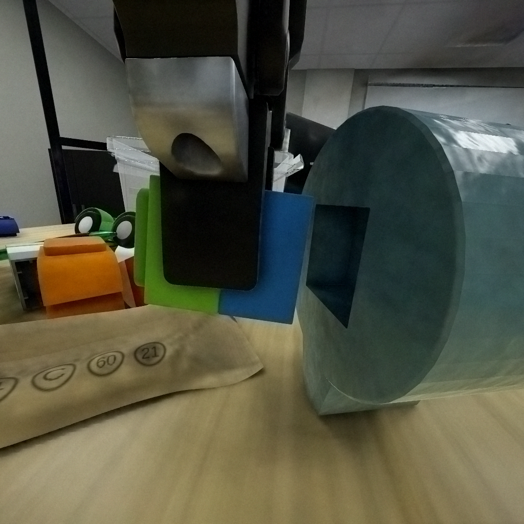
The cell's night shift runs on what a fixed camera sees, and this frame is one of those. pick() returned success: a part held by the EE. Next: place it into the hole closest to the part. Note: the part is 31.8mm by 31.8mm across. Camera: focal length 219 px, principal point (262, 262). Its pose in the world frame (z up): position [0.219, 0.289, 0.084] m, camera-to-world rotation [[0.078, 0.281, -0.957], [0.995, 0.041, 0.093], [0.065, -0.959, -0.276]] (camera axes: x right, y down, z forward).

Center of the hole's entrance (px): (329, 257)
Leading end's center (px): (295, 255)
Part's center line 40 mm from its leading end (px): (169, 237)
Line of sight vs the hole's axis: 63°
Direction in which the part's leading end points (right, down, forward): [0.99, 0.14, -0.01]
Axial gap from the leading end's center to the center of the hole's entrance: 11.6 mm
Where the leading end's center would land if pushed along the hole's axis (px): (329, 256)
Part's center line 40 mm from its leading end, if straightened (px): (158, 252)
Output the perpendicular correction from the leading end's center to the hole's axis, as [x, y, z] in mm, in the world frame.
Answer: [-0.5, 0.0, -0.4]
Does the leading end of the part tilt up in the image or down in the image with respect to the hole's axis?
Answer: Down
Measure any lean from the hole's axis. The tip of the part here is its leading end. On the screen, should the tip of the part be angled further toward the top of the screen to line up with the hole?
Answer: Yes
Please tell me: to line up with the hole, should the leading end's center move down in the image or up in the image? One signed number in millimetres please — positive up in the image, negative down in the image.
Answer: -0.3
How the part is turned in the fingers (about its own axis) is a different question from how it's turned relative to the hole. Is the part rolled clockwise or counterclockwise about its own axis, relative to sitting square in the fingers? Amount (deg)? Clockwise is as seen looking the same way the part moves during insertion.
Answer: Counterclockwise, 7°
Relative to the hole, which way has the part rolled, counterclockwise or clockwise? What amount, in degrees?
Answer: Counterclockwise, 6°
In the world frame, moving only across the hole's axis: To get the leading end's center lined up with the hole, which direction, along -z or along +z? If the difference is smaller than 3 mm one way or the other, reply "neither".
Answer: neither
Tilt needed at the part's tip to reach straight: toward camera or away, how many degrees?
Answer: Away, 11°
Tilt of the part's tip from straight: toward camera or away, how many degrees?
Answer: Toward, 11°
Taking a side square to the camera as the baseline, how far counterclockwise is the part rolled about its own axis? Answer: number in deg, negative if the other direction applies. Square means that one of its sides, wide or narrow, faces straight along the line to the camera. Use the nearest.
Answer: -7
